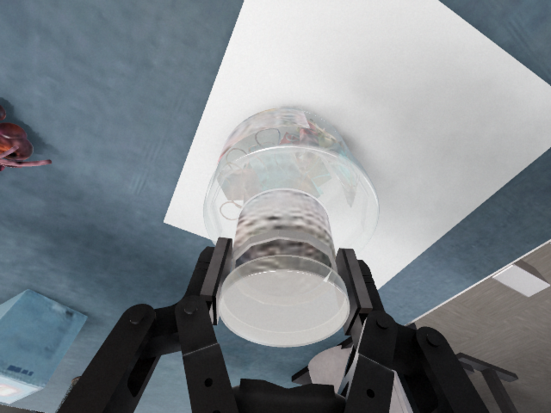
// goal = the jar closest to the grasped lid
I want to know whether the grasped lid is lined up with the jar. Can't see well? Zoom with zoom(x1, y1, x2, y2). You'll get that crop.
zoom(180, 160, 400, 380)
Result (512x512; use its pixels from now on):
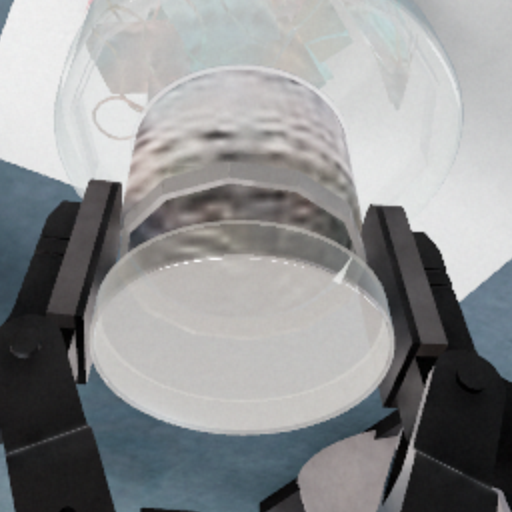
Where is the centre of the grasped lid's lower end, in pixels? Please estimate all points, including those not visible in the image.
x=240, y=322
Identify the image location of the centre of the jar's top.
x=240, y=268
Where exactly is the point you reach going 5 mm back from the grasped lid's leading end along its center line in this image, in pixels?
x=240, y=344
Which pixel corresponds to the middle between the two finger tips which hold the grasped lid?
x=242, y=225
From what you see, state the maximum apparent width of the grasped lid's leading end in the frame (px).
293 px
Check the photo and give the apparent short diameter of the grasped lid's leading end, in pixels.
181 px
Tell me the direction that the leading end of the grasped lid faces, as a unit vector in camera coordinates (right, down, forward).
[0.02, -0.59, 0.81]
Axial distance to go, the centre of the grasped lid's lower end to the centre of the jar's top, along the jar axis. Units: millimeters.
10.2 mm
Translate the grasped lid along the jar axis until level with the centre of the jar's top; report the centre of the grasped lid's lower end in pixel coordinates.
x=240, y=281
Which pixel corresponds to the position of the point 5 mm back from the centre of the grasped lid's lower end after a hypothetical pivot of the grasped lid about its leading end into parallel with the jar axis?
x=240, y=344
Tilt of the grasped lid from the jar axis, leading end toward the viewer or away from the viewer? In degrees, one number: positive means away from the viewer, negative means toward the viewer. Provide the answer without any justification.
1
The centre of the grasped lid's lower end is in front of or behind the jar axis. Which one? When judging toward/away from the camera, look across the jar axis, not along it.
Behind
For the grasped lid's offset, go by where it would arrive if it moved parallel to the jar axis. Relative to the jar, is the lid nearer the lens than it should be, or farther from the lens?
Farther
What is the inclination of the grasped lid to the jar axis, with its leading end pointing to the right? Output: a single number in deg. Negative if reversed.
0
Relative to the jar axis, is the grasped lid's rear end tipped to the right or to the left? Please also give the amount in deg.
0°
